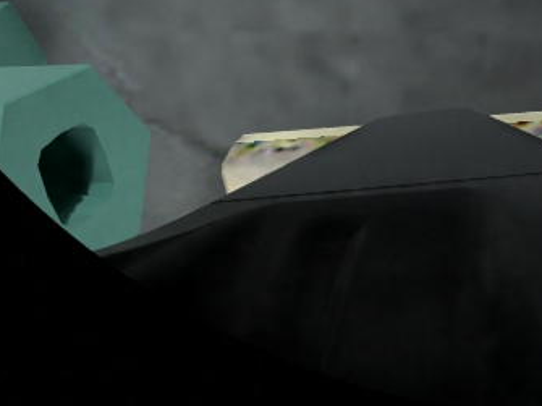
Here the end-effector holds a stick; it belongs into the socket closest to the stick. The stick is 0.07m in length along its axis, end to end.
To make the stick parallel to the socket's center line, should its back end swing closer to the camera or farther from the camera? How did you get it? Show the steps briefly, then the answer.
Leading end at (236, 180)
10 mm back along its center line: (307, 176)
If it were straight, that would be at (301, 185)
The difference has a component of 6.8 px farther from the camera
At about 4.3 px/mm, that's 6.8 / 4.3 = 1.6 mm
Its back end leans asin(1.6 / 10) = 9° that way, so its leading end points closer to the camera
Answer: Closer

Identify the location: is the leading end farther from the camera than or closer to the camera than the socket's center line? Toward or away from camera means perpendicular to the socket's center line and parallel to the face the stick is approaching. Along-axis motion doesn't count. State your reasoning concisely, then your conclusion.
Leading end at (236, 180), socket at (78, 175)
Gap along the axis ≈ 21.3 mm
Pushed straight in, it lands at (119, 171)
Its miss has a component of 40.9 px farther from the camera
Scale that way ≈ 5.32 px/mm
Offset = 40.9 / 5.32 = 7.7 mm
Answer: Farther

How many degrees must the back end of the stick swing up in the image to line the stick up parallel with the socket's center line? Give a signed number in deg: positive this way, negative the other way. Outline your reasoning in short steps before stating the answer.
Leading end at (236, 180)
10 mm back along its center line: (307, 176)
If it were straight, that would be at (301, 185)
The difference has a component of 9.2 px up in the image
At about 8.13 px/mm, that's 9.2 / 8.13 = 1.1 mm
Its back end leans asin(1.1 / 10) = 6° that way, so its leading end points down in the image
Answer: -6

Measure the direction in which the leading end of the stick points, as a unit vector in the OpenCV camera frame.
[-0.91, 0.08, 0.41]
